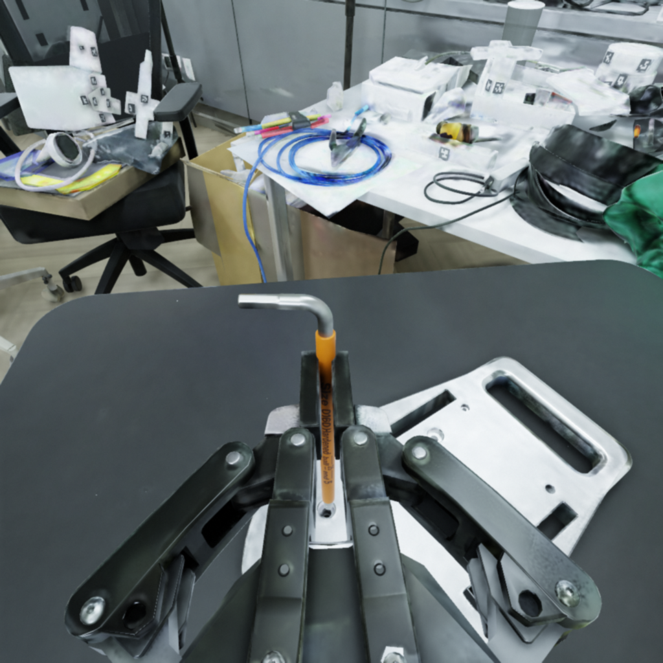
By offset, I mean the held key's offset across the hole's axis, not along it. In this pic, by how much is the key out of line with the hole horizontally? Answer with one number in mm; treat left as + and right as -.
-1.4 mm

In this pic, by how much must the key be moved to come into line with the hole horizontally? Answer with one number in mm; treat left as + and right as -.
+1.4 mm

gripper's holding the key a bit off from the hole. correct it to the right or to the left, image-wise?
to the left

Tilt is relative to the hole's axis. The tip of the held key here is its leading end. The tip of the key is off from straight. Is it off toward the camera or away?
toward

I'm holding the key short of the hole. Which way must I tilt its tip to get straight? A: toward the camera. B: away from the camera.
B

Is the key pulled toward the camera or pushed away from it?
pulled

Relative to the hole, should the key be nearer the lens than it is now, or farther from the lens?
Farther

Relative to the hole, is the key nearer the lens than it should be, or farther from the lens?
Nearer
